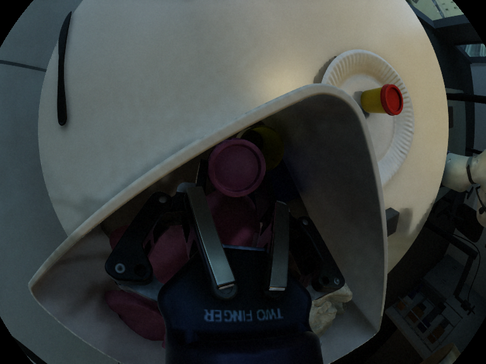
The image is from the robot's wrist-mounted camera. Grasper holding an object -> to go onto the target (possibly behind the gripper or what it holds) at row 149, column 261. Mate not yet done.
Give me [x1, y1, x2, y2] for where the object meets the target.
[90, 60, 280, 250]
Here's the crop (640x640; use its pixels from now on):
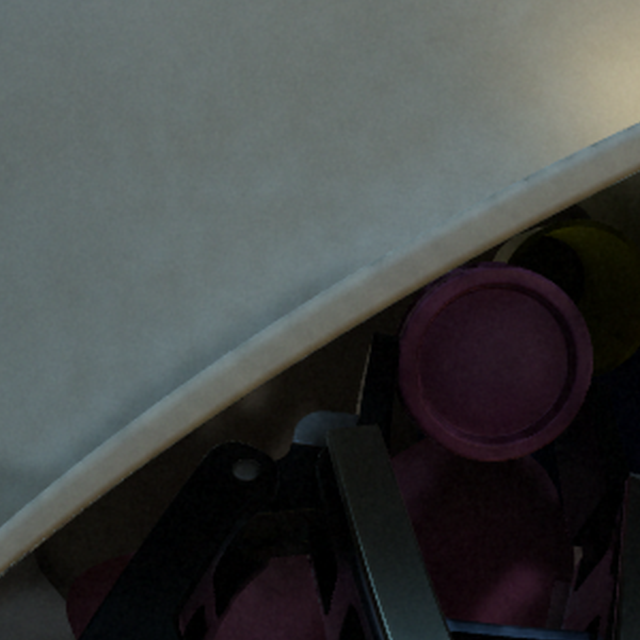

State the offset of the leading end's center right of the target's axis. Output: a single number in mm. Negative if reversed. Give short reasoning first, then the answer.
Leading end at [490, 360], target at [579, 300]
Gap along the axis ≈ 14.9 mm
Pushed straight on, it lands at [484, 348]
Its miss has a component of 95.0 px left
Scale that way ≈ 3.63 px/mm
Offset = 95.0 / 3.63 = 26.2 mm
Answer: -26.2

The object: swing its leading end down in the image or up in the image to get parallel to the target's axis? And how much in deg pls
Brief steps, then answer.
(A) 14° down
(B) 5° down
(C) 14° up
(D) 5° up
Leading end at [490, 360]
10 mm back along its center line: [499, 366]
If it were straight, that would be at [496, 370]
The difference has a component of 3.7 px up in the image
At about 4.16 px/mm, that's 3.7 / 4.16 = 0.9 mm
Its rear end leans asin(0.9 / 10) = 5° that way, so its leading end points down in the image
Answer: D

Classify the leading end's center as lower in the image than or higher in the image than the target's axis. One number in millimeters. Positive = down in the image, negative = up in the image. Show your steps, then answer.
Leading end at [490, 360], target at [579, 300]
Gap along the axis ≈ 14.9 mm
Pushed straight on, it lands at [484, 348]
Its miss has a component of 45.1 px down in the image
Scale that way ≈ 3.62 px/mm
Offset = 45.1 / 3.62 = 12.5 mm
Answer: 12.5
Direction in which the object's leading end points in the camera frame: [-0.24, -0.21, 0.95]
